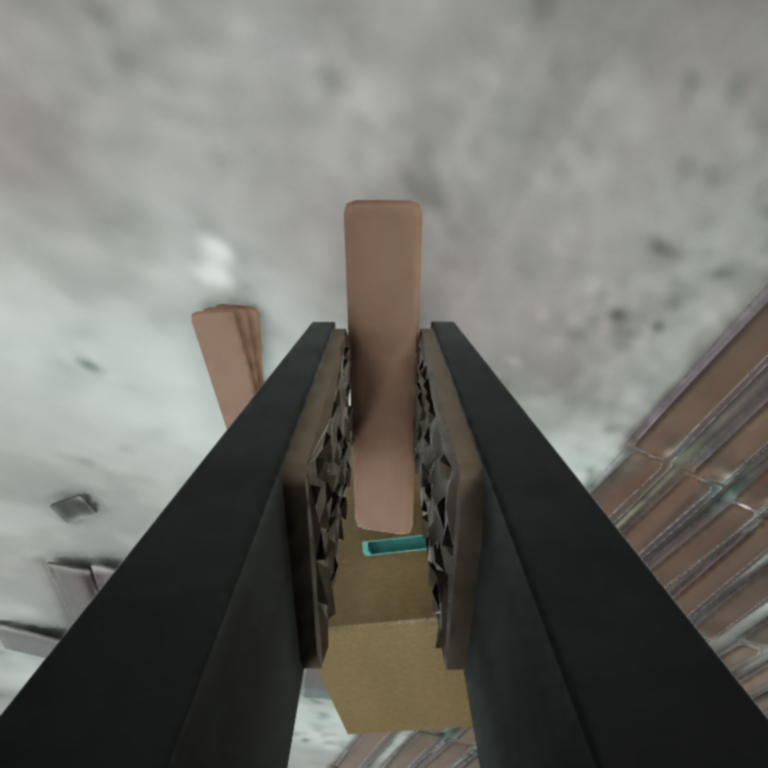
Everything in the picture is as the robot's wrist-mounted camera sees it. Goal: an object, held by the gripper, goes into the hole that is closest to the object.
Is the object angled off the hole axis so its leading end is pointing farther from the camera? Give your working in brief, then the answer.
If it were straight, the object would be seen about 43° from end-on
It's seen about 47° from end-on
Its back end leans 47 - 43 = 4° farther from the camera, so its leading end points closer to the camera
=> no
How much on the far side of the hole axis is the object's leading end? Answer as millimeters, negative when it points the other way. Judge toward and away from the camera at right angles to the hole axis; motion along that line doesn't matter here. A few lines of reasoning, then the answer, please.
Leading end at [383, 531], hole at [398, 544]
Gap along the axis ≈ 10.3 mm
Pushed straight in, it lands at [391, 563]
Its miss has a component of 16.1 px closer to the camera
Scale that way ≈ 3.56 px/mm
Offset = 16.1 / 3.56 = 4.5 mm
=> -4.5
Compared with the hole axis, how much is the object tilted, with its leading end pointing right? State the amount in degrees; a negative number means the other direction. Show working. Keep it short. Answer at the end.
Leading end at [383, 531]
50 mm back along its center line: [382, 300]
If it were straight, that would be at [325, 314]
The difference has a component of 59.3 px right
At about 6.15 px/mm, that's 59.3 / 6.15 = 9.6 mm
Its back end leans asin(9.6 / 50) = 11° that way, so its leading end points left
=> -11
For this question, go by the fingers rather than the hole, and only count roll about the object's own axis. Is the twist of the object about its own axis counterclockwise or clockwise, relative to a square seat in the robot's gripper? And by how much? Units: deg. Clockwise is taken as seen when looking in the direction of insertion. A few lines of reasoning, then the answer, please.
Across its leading end, its midline runs from [356, 528] to [410, 535]
Square in the fingers, that would run from [355, 531] to [411, 531]
So it's rolled about 11° clockwise
=> 11° clockwise
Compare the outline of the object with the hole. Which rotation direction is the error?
Clockwise
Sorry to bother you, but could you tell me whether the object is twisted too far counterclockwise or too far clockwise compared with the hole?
Clockwise
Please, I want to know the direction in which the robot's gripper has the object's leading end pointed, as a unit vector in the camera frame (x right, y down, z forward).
[0.00, 0.91, 0.42]
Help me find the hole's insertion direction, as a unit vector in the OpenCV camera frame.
[0.18, 0.85, 0.49]
